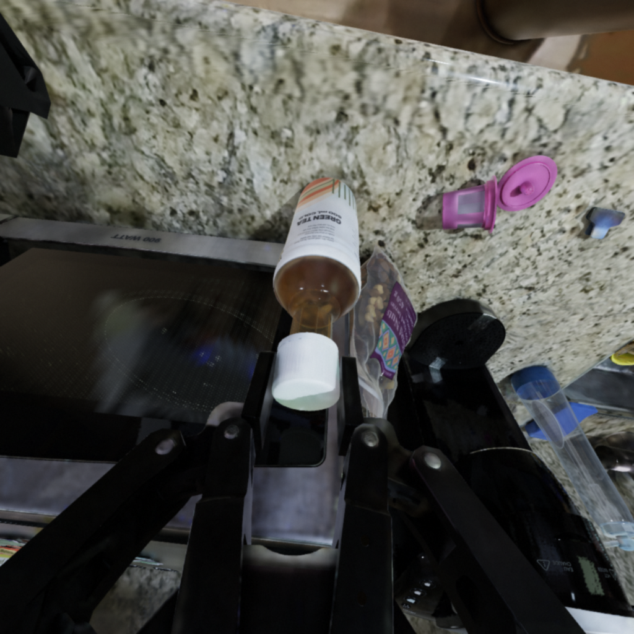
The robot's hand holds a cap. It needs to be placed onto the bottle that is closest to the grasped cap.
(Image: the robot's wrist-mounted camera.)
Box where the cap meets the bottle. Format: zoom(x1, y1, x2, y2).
zoom(220, 250, 410, 440)
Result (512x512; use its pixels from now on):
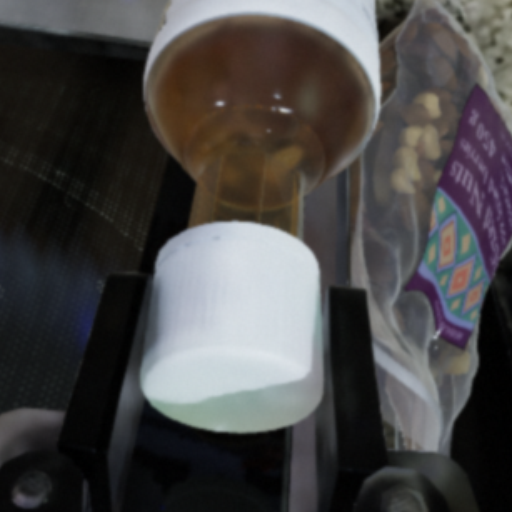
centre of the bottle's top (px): (243, 259)
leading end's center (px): (237, 272)
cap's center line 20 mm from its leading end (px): (228, 372)
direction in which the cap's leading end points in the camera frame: [0.05, -0.75, 0.66]
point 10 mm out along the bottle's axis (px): (239, 296)
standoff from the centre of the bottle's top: 0.016 m
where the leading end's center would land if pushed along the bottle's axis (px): (245, 208)
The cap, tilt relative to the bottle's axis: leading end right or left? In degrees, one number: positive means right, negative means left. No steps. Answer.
-1.5
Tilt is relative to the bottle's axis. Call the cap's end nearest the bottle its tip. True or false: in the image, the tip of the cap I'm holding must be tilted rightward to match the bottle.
True
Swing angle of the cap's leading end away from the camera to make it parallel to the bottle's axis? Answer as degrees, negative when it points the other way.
4.8
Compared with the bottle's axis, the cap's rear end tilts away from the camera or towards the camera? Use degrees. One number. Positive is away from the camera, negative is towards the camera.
4.8
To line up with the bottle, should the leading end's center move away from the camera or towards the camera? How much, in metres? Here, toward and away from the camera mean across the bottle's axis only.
away, 0.016 m
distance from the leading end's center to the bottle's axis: 0.016 m
